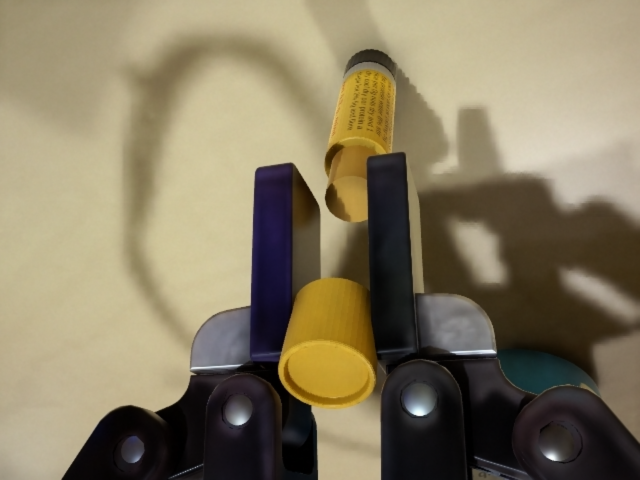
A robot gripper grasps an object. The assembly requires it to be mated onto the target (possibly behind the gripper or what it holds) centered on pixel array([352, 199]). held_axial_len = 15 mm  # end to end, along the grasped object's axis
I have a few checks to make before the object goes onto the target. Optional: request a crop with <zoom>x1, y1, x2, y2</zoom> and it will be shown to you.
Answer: <zoom>180, 140, 500, 460</zoom>
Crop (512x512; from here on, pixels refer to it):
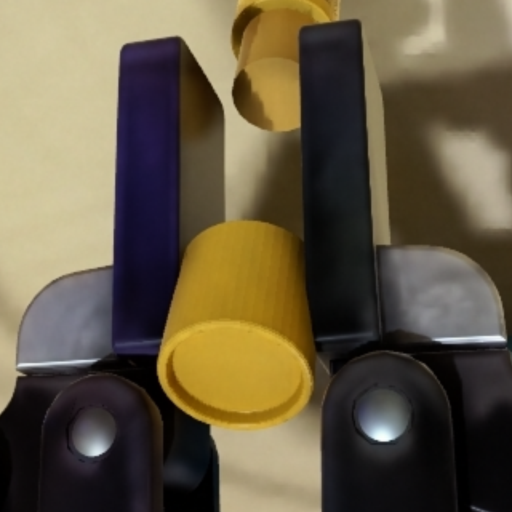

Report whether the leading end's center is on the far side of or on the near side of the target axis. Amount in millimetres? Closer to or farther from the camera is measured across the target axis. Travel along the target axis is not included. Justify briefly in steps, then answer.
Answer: Leading end at [251, 272], target at [275, 95]
Gap along the axis ≈ 30.9 mm
Pushed straight on, it lands at [275, 110]
Its miss has a component of 15.1 px to the far side
Scale that way ≈ 6.32 px/mm
Offset = 15.1 / 6.32 = 2.4 mm
=> far side, 2.4 mm

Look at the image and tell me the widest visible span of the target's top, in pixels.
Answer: 89 px

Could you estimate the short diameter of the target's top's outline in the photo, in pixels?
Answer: 73 px

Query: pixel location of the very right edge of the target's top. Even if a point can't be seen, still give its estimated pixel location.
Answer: [320, 101]

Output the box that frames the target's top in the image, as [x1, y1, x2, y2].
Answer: [232, 57, 320, 131]

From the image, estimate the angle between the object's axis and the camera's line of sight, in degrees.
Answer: 43°

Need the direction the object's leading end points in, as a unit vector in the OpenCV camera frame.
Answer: [0.13, -0.59, 0.80]
